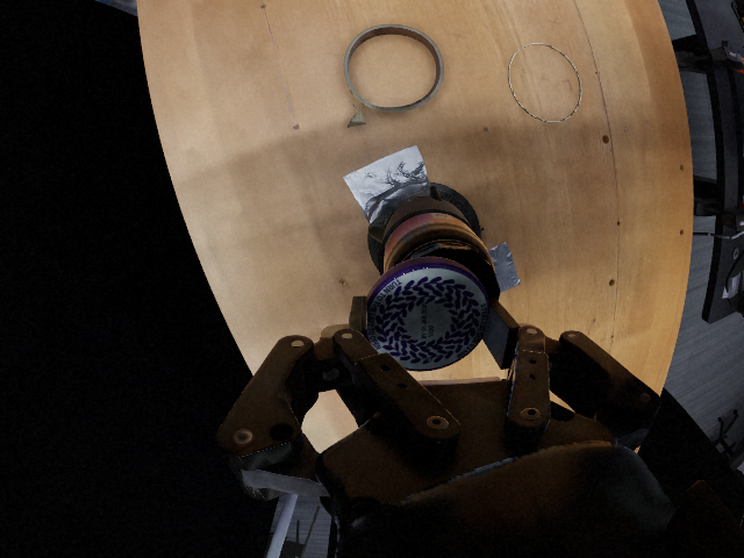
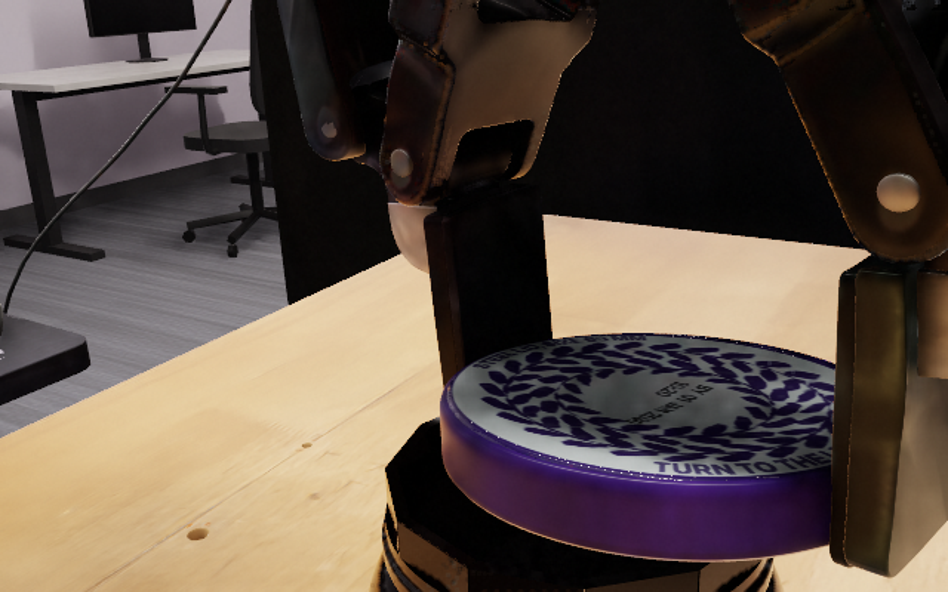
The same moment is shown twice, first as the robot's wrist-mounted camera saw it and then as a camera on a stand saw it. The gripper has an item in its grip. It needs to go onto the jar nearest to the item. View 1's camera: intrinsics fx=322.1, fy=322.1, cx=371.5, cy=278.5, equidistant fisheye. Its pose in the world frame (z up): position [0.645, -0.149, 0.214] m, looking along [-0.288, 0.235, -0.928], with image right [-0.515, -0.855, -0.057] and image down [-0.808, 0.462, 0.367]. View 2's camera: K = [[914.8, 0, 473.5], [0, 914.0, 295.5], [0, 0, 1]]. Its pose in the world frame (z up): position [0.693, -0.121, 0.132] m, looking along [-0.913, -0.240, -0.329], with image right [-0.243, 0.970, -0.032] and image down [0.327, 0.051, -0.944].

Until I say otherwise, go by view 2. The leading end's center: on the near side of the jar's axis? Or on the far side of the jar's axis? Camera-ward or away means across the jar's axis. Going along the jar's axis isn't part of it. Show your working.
View 2: leading end at [660, 453], jar at [575, 467]
View 1: leading end at [425, 313], jar at [447, 300]
Let g be the gap along the axis, d the offset away from view 2's camera, and s the offset to the right in view 2
s ≈ 12.9 mm
In view 2 it looks 2.5 mm out along the axis: 0.87 g + 0.5 d - 0.03 s = 2.5
In view 1 it looks 2.4 mm out along the axis: 0.46 g + 0.87 d + 0.19 s = 2.4
Solving: g = 4.8 mm, d = -2.6 mm
Answer: Near side
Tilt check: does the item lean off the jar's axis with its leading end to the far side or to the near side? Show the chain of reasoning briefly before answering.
If it were straight, the item would be seen about 61° from end-on
It's seen about 68° from end-on
Its rear end leans 68 - 61 = 7° to the far side, so its leading end points to the near side
Answer: Near side
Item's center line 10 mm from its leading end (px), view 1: [428, 324]
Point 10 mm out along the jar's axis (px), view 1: [450, 309]
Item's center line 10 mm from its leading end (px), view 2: [662, 389]
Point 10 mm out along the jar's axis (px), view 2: [575, 410]
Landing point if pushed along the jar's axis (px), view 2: [659, 480]
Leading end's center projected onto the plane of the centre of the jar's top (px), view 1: [424, 309]
